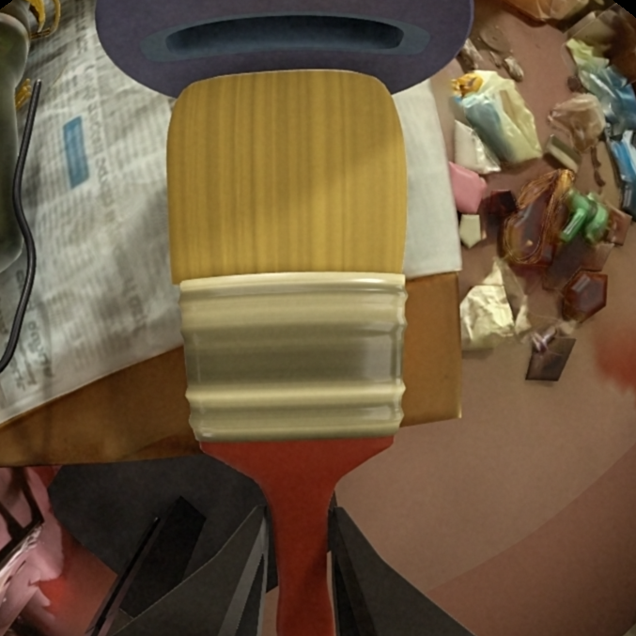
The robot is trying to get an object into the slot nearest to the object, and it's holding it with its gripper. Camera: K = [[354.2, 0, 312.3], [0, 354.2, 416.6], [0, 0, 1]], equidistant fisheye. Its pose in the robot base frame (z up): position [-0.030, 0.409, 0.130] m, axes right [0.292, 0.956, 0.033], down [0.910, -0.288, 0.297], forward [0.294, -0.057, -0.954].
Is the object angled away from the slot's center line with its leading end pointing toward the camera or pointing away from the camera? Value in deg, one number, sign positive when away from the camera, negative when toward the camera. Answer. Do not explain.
-1
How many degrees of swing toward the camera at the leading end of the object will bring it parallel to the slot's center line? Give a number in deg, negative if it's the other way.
-1
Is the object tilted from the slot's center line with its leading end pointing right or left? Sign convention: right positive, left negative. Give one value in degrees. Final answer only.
0
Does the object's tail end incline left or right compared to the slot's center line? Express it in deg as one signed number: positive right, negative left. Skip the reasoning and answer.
0
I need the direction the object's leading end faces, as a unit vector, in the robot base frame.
[-0.96, 0.27, 0.02]
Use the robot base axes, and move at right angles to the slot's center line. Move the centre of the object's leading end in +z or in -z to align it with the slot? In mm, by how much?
+z, 8.9 mm
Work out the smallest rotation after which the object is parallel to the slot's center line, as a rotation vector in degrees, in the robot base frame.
[0, -1, 0]
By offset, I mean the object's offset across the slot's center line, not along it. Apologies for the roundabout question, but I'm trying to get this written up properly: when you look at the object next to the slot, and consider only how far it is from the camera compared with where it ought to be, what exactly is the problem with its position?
It's too far from the camera
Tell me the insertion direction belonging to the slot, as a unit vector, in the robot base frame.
[-0.96, 0.28, 0.00]
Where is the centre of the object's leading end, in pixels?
(283, 71)
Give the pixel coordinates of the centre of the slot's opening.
(283, 32)
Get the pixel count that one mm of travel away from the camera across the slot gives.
2.3
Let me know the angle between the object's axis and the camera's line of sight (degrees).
52°
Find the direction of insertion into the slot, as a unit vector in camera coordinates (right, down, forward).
[-0.01, -0.95, -0.30]
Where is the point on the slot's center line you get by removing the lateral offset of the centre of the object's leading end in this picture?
(282, 52)
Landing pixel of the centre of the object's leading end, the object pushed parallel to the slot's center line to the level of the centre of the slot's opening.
(284, 51)
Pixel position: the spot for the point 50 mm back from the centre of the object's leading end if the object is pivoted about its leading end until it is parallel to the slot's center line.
(283, 235)
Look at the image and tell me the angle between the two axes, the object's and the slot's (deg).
1°
